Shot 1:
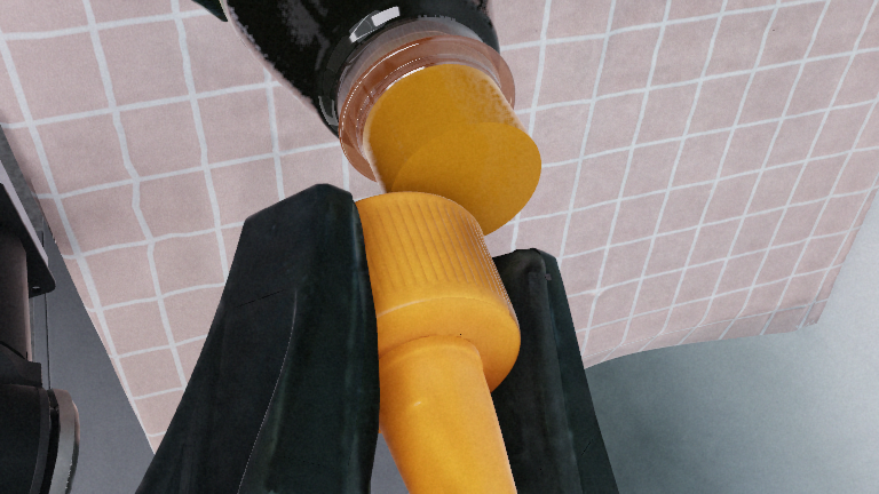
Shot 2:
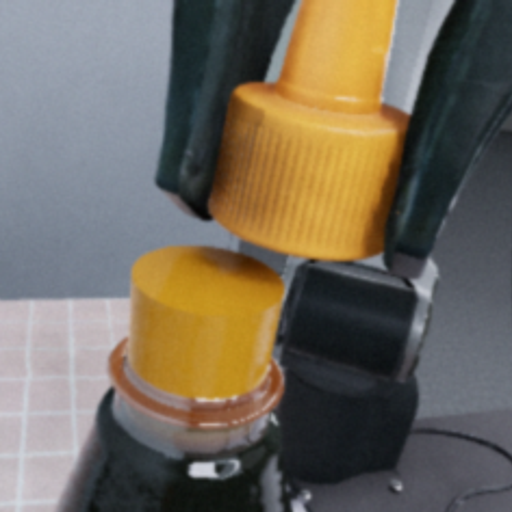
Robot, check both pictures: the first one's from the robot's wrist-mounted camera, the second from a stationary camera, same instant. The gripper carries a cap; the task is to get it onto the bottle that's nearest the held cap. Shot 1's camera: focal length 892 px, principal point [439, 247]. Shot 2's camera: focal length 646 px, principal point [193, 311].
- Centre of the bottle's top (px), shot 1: [467, 188]
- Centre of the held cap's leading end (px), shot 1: [384, 269]
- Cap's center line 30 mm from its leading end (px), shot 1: [442, 433]
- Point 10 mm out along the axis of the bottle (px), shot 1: [489, 230]
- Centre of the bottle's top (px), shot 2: [208, 276]
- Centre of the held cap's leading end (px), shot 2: [298, 221]
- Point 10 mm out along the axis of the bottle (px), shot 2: [216, 220]
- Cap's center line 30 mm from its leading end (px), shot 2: [343, 34]
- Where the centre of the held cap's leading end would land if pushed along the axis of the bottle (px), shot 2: [289, 263]
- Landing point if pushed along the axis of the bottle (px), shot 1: [369, 232]
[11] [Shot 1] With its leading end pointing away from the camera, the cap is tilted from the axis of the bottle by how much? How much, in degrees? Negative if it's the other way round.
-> 1
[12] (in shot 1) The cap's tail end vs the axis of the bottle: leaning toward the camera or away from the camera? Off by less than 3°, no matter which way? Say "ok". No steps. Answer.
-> ok
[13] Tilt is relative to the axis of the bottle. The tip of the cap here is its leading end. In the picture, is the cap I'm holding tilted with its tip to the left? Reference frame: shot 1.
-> No
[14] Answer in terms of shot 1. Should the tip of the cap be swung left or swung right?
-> It should be swung left.
